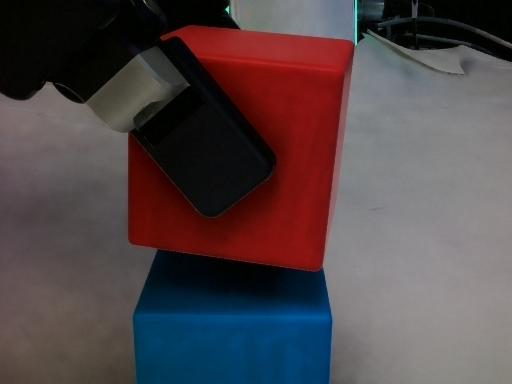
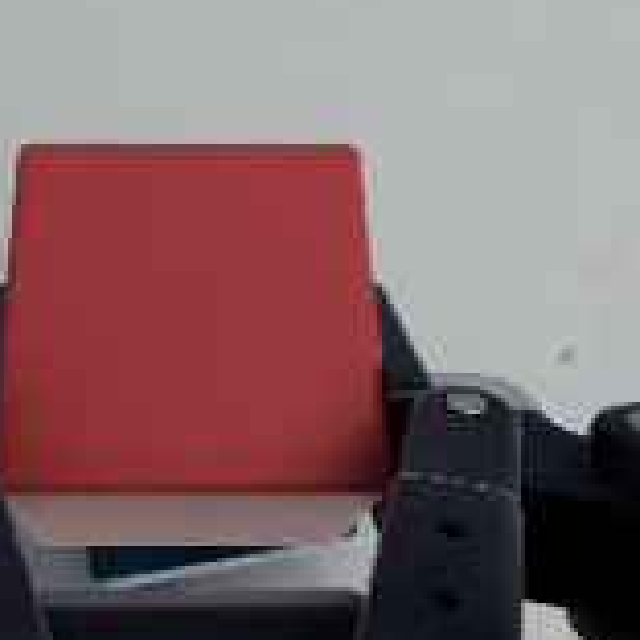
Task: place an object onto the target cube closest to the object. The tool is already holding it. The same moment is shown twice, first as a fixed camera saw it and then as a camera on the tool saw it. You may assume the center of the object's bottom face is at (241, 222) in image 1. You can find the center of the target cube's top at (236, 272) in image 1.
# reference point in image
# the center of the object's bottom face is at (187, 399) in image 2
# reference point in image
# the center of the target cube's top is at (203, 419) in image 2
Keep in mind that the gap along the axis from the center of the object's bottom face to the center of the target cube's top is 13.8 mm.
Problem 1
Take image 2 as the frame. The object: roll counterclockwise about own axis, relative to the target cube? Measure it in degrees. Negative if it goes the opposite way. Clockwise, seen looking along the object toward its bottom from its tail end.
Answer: -9
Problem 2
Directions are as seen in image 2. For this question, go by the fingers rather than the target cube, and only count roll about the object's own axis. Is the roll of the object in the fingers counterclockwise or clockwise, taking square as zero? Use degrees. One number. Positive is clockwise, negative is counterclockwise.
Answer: 0
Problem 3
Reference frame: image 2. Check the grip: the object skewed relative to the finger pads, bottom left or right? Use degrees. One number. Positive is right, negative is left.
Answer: 0
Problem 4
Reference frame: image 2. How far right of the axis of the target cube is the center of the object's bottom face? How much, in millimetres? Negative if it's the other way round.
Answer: -3.0
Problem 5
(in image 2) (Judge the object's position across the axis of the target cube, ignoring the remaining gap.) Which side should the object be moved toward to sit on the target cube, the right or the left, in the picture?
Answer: right
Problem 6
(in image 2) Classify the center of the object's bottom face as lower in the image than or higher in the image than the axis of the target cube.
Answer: higher
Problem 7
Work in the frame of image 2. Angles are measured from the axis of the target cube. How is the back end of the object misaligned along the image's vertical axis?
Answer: Tilted up
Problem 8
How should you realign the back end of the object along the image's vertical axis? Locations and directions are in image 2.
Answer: Tilt it down
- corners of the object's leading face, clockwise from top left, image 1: (181, 183), (335, 203), (320, 275), (125, 246)
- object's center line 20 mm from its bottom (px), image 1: (246, 154)
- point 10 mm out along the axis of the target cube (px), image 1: (236, 239)
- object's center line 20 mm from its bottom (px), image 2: (188, 365)
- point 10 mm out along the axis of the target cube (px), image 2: (203, 409)
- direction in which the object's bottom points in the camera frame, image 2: [-0.01, 0.48, 0.88]
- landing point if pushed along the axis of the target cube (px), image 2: (187, 414)
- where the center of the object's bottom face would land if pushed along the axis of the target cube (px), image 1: (241, 267)
